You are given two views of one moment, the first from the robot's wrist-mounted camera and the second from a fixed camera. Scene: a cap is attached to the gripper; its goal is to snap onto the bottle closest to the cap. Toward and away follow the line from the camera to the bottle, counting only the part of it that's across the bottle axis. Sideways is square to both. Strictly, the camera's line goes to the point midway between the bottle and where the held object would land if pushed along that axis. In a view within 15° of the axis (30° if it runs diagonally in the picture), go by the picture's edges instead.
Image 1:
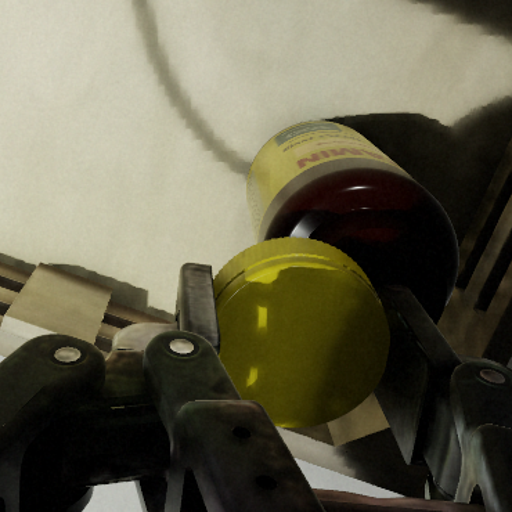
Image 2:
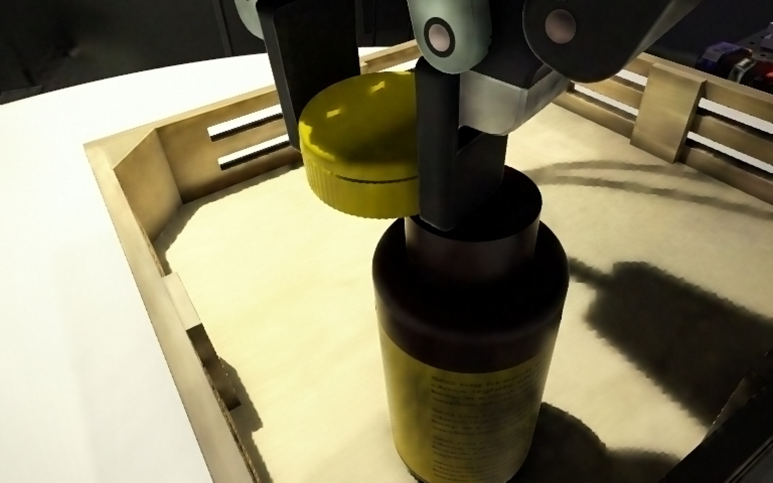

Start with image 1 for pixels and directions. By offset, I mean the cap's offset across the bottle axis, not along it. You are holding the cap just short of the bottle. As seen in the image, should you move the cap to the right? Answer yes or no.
Yes
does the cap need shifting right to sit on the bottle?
yes
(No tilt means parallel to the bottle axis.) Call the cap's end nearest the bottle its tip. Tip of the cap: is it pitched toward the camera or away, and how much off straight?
Toward, 4°
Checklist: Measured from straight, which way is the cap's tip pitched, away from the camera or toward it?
The tip is pitched 4° toward the camera.
